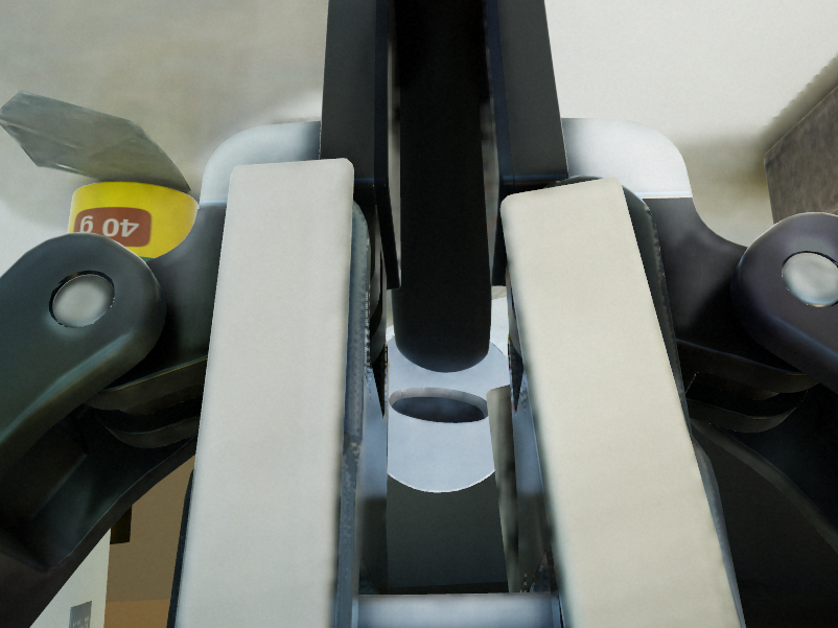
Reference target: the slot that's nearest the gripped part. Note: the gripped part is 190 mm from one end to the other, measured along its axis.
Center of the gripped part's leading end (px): (441, 368)
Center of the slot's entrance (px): (439, 405)
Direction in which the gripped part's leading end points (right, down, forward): [0.00, 0.60, 0.80]
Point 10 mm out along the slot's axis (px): (440, 400)
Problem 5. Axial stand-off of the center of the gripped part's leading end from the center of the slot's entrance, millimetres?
Can't tell exactly from nearly end-on: roughly 0 to 17 mm. A side view would help.
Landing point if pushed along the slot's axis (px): (440, 376)
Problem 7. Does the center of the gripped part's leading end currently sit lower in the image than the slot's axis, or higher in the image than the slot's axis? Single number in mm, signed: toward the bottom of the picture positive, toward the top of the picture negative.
-6.5
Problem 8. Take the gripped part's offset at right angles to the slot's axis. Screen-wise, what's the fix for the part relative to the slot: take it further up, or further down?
Take it further down on the screen.
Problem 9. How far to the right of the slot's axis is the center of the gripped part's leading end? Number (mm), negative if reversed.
+0.1
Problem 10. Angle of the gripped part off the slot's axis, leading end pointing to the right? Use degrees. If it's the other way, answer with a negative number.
+1.1
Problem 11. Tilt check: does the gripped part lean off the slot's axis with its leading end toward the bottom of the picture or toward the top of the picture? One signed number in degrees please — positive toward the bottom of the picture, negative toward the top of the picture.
+20.0
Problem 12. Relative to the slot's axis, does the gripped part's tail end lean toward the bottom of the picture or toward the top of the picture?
Up
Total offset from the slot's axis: 6.5 mm
